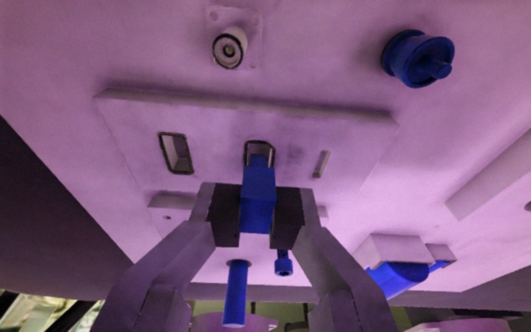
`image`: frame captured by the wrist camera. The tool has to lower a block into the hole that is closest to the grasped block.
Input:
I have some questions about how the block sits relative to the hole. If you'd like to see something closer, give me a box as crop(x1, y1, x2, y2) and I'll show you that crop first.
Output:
crop(190, 110, 300, 220)
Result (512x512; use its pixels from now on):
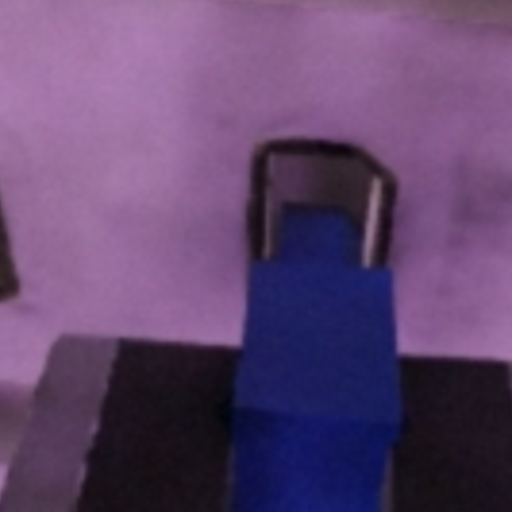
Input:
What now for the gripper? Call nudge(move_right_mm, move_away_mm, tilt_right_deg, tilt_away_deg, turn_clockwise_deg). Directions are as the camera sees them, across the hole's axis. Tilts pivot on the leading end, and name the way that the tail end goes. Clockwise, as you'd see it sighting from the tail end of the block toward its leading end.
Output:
nudge(0.1, -1.8, 0, 0, 0)
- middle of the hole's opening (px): (319, 240)
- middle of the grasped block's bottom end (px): (316, 270)
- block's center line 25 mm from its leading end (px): (306, 490)
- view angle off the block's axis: 43°
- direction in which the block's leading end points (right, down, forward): [0.00, -0.67, 0.74]
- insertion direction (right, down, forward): [0.00, -0.67, 0.74]
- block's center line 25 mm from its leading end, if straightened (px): (305, 490)
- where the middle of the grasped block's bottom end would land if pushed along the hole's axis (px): (317, 253)
